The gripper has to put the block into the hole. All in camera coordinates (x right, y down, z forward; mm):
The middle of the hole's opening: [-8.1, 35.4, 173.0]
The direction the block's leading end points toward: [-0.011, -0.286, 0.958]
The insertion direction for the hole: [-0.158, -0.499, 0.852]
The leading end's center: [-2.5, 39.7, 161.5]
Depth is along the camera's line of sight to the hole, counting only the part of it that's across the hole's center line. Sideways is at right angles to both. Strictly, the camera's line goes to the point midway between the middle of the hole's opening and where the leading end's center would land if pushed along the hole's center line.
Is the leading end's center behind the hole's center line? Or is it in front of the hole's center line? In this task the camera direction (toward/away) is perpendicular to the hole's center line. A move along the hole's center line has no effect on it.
in front
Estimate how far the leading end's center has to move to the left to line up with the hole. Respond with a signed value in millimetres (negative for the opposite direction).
3.9
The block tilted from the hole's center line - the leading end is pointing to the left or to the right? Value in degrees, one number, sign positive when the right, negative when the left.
6.4
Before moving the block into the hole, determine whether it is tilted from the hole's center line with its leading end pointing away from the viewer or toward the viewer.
away
